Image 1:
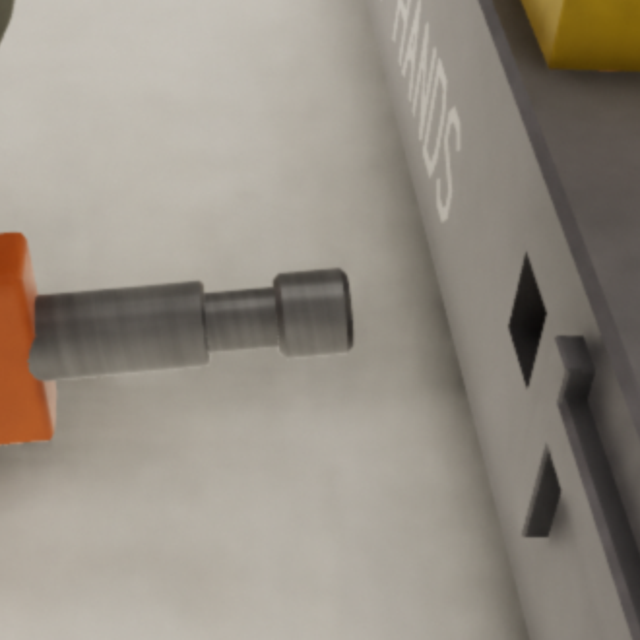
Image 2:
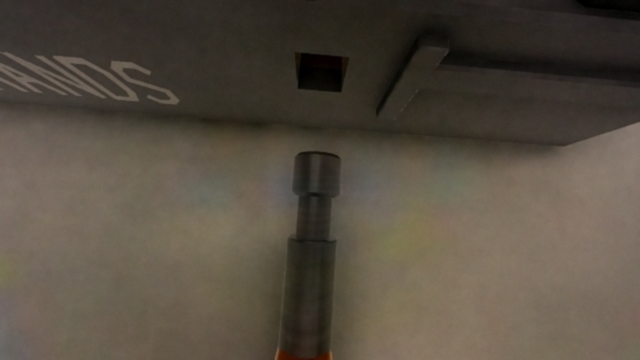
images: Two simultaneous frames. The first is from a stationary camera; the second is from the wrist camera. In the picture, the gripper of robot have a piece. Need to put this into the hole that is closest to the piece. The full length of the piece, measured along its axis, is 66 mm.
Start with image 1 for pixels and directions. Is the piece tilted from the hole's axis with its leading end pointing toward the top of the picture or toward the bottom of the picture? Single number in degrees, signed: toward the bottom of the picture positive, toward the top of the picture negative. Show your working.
Leading end at (349, 310)
30 mm back along its center line: (25, 339)
If it were straight, that would be at (20, 307)
The difference has a component of 32.2 px toward the bottom of the picture
At about 10.96 px/mm, that's 32.2 / 10.96 = 2.9 mm
Its tail end leans asin(2.9 / 30) = 6° that way, so its leading end points toward the top of the picture
Final answer: -6
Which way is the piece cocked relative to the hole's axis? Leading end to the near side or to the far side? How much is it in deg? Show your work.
If it were straight, the piece would be seen about 81° from end-on
It's seen about 86° from end-on
Its tail end leans 86 - 81 = 5° to the far side, so its leading end points to the near side
Final answer: near side, 5 degrees
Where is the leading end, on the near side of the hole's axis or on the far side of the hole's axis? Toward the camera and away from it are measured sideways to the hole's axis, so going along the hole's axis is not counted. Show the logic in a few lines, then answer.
Image 1: leading end at (349, 310), hole at (527, 320)
Image 2: leading end at (318, 156), hole at (320, 74)
Let g be the gap along the axis, d the offset away from image 1's camera, and s the offset downward in image 1
s ≈ -0.8 mm
In image 1 it looks 16.2 mm out along the axis: 0.96 g + 0.26 d = 16.2
In image 2 it looks 0.6 mm across the axis (right is positive): -0.78 d + 0.62 s = 0.6
Solving: g = 17.3 mm, d = -1.4 mm
Final answer: near side
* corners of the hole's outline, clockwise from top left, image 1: (526, 250), (546, 312), (528, 391), (509, 327)
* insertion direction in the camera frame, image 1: [1.00, 0.00, 0.09]
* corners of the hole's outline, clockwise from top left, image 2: (294, 52), (349, 57), (341, 92), (297, 88)
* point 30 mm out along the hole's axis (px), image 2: (309, 235)
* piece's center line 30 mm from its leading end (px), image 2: (304, 349)
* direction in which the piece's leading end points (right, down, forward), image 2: [0.07, -0.99, 0.10]
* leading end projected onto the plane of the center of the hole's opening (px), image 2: (324, 68)
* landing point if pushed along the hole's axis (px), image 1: (531, 311)
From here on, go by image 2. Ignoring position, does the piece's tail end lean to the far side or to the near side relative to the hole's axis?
far side
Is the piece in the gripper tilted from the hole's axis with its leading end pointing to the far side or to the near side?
near side
